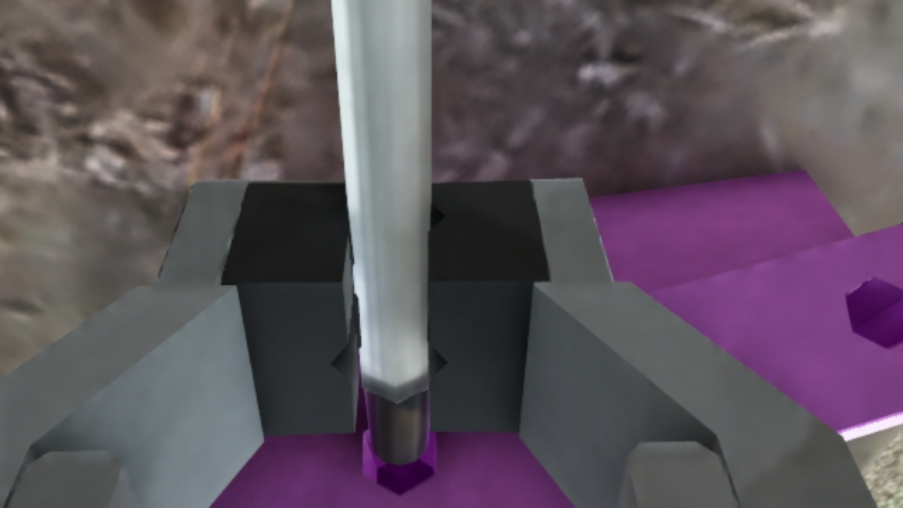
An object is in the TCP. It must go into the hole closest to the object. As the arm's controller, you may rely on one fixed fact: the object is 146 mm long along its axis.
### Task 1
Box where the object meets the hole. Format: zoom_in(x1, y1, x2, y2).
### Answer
zoom_in(270, 218, 560, 508)
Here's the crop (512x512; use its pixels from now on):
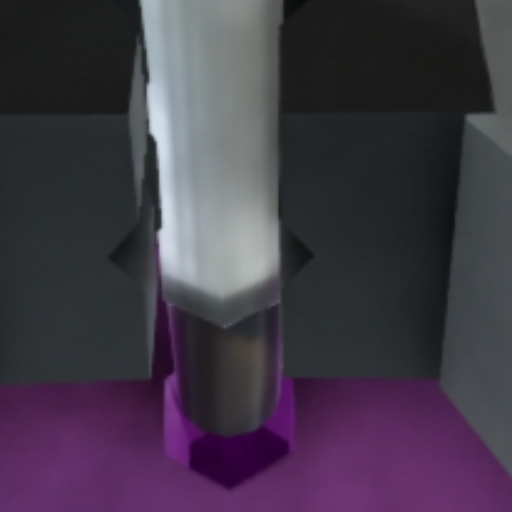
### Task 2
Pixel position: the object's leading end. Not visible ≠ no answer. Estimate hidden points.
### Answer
(229, 402)
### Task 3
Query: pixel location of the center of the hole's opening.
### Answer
(229, 414)
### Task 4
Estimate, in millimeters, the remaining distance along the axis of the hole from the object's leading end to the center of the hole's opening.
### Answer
Unclear when looking along the axis: probably 0 to 10 mm. A side view would help.
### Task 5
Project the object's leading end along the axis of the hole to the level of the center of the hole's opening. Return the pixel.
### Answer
(231, 411)
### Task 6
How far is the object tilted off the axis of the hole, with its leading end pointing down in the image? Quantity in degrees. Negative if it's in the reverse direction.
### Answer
27
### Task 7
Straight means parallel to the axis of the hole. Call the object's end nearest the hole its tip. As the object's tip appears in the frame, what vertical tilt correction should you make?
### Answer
Tip tilted up
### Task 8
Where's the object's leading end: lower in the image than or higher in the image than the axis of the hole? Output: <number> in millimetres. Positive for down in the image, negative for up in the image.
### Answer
0
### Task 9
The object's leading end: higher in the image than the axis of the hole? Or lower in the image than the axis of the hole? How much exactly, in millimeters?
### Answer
0 mm
